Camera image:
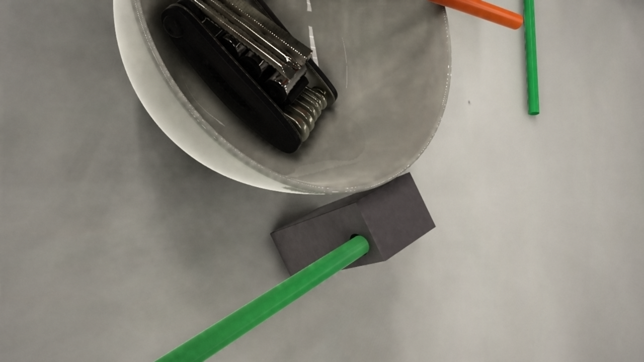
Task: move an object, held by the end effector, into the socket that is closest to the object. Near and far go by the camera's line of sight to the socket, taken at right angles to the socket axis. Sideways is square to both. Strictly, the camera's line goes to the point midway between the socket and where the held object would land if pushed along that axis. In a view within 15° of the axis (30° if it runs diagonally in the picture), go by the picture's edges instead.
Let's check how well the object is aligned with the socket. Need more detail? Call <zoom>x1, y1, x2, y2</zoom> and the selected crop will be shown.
<zoom>300, 200, 400, 300</zoom>
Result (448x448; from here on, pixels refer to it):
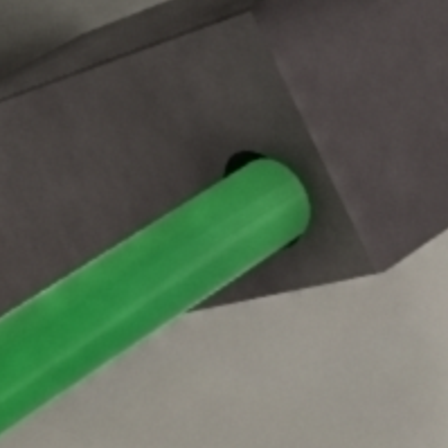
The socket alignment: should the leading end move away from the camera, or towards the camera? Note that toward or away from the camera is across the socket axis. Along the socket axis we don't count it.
Away
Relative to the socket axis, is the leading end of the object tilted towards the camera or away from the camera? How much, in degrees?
Away, 7°
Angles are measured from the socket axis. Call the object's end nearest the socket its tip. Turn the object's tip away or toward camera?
toward
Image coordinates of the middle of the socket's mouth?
[262, 199]
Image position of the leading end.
[274, 198]
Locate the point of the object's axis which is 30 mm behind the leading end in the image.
[61, 337]
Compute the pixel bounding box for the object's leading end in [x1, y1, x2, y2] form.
[240, 158, 309, 239]
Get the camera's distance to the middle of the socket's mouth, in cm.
23.0 cm
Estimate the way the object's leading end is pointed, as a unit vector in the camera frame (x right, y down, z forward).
[0.65, -0.31, 0.69]
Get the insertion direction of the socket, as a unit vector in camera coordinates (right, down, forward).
[0.72, -0.35, 0.60]
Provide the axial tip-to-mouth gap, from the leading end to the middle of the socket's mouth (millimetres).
1 mm
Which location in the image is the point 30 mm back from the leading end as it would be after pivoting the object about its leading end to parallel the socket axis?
[38, 347]
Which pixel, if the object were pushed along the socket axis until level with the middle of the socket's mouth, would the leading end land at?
[279, 196]
